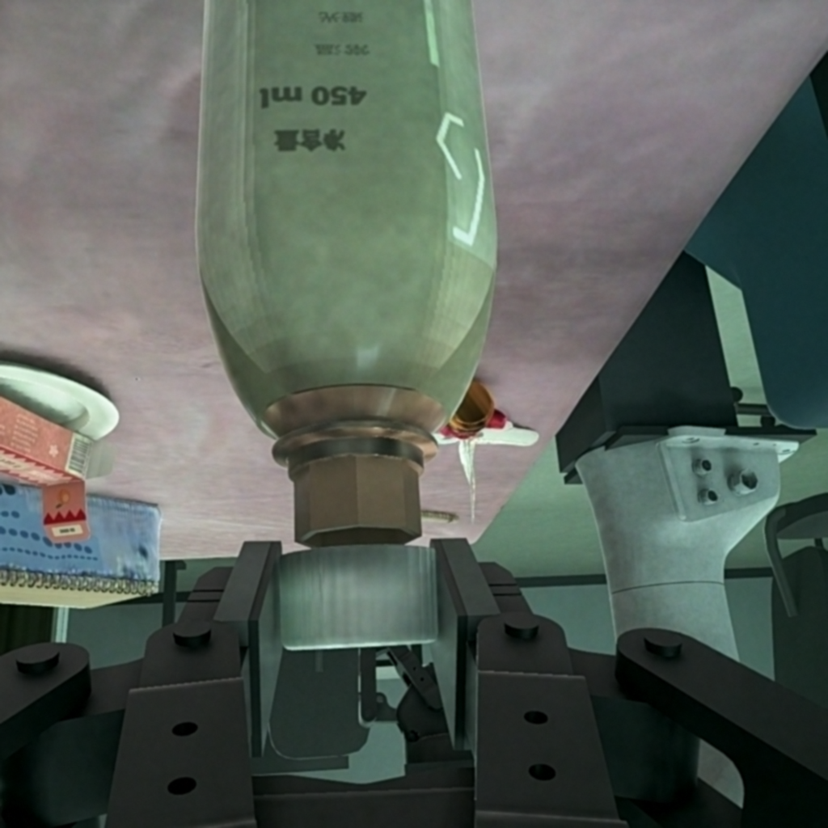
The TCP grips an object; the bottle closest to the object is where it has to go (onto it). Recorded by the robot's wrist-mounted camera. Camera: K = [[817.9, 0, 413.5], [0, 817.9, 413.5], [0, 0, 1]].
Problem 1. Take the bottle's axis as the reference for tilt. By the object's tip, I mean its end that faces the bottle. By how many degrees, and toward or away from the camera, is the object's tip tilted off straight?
5.2 degrees, toward the camera.
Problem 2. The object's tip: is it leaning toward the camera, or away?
toward
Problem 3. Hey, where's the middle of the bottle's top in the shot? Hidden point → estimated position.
(358, 539)
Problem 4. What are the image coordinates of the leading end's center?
(358, 553)
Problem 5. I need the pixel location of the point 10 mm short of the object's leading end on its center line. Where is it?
(359, 609)
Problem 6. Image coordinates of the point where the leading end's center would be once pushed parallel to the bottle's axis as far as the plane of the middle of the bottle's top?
(357, 539)
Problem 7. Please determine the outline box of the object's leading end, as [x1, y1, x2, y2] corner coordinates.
[279, 544, 435, 561]
